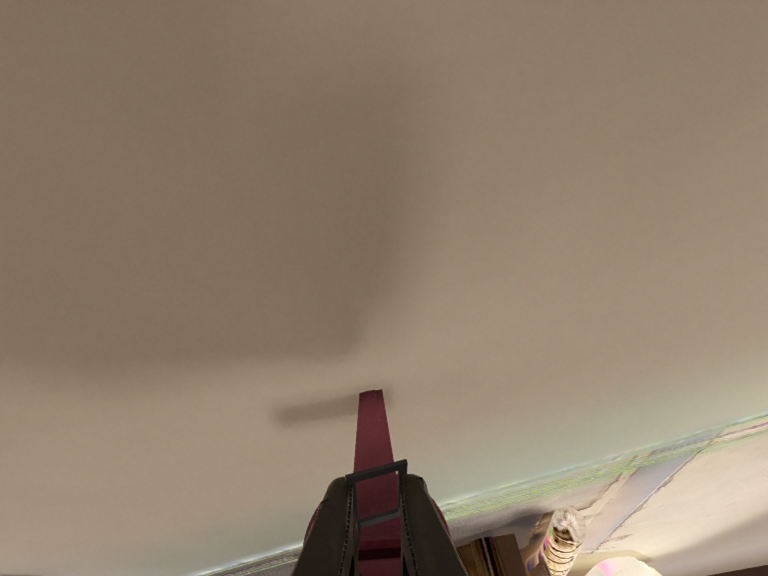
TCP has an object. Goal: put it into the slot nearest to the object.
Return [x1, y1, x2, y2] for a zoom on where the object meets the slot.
[300, 410, 460, 570]
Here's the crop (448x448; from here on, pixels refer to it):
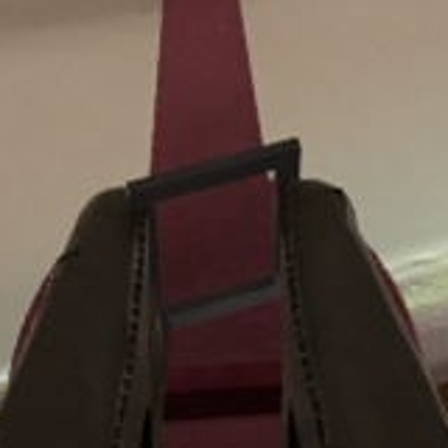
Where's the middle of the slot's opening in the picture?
(218,391)
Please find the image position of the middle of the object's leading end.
(218,310)
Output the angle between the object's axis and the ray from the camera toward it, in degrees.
31.3°
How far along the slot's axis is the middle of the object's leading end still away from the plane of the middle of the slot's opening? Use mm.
Can't tell exactly when looking along the axis: about 16 to 30 mm. A side view would settle it.
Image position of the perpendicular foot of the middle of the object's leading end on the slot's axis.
(217,335)
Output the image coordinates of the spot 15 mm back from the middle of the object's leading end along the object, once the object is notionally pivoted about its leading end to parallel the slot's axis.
(218,258)
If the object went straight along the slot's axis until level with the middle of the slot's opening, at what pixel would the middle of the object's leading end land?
(219,368)
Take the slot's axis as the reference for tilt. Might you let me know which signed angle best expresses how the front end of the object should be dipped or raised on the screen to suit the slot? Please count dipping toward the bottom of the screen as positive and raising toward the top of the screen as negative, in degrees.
-18.0°
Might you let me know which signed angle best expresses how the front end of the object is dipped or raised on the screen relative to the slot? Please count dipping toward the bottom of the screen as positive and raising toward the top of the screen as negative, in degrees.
+18.0°
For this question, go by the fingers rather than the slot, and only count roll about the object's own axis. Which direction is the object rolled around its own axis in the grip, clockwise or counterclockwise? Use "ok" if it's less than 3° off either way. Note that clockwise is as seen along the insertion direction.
counterclockwise
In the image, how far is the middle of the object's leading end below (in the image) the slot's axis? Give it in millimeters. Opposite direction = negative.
-1.9
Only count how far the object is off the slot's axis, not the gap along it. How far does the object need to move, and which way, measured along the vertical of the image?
1.9 mm toward the bottom
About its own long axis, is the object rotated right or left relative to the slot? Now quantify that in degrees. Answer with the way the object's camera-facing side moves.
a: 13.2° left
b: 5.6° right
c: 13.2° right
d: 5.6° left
c
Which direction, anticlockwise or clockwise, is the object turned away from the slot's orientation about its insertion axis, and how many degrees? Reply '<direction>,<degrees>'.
anticlockwise,13.2
